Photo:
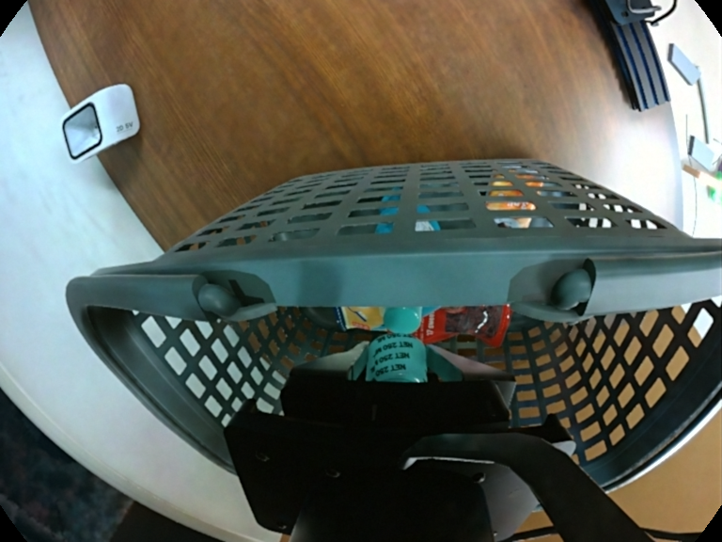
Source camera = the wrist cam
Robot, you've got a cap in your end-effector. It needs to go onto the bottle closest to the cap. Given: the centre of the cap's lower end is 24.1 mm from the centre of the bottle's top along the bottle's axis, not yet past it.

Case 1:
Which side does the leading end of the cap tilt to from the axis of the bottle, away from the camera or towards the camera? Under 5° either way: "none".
none

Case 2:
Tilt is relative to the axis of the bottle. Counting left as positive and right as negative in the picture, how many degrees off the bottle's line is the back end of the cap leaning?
-5°

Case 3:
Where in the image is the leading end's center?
(396, 351)

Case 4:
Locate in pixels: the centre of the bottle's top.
(401, 322)

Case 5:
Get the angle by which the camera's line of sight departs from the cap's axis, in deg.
50°

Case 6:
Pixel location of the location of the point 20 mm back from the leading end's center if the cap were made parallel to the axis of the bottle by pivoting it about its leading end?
(392, 379)

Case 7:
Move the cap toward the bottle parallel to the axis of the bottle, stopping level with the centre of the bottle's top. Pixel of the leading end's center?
(400, 322)
